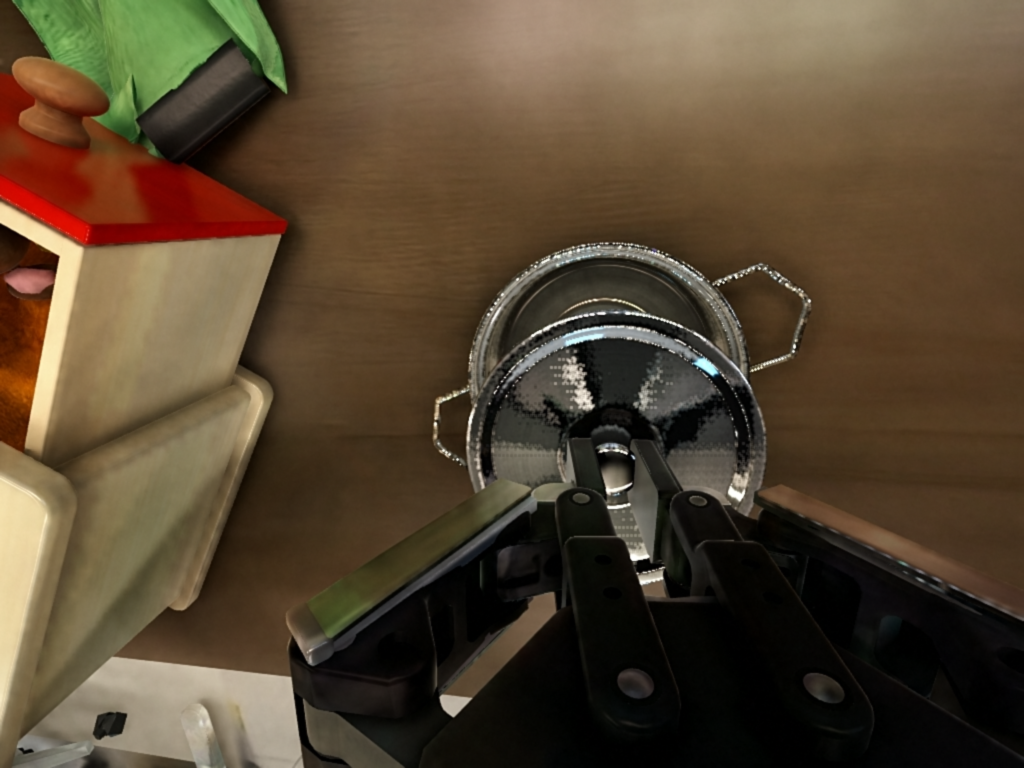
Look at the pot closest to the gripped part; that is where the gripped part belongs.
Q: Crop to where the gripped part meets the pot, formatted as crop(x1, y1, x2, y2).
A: crop(330, 130, 910, 710)
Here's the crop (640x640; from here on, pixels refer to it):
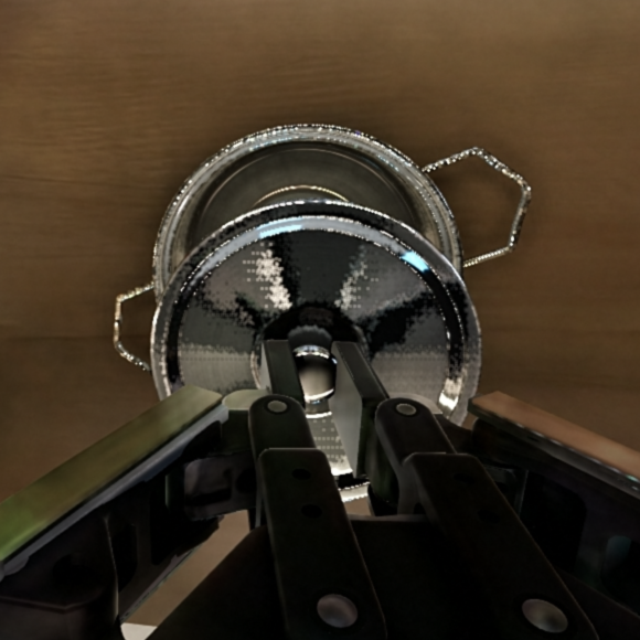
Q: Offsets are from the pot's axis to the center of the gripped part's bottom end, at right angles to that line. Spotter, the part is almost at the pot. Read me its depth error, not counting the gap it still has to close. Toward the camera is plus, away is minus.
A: -19 mm
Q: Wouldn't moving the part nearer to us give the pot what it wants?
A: Yes
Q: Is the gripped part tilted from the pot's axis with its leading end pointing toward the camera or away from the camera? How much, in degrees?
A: Away, 2°
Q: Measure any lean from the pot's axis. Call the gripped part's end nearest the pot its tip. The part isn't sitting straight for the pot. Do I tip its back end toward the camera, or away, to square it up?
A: Away
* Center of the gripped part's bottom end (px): [309, 359]
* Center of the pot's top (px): [301, 281]
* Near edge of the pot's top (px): [297, 122]
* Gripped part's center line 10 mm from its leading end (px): [310, 372]
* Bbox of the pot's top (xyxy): [153, 123, 464, 417]
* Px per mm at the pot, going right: 3.1
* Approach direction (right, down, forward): [0.16, -0.30, 0.94]
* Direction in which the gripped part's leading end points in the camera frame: [0.14, -0.26, 0.95]
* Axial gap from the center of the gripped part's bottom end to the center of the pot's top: 19 mm
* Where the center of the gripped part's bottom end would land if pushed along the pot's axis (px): [308, 334]
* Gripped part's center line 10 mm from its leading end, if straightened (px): [309, 374]
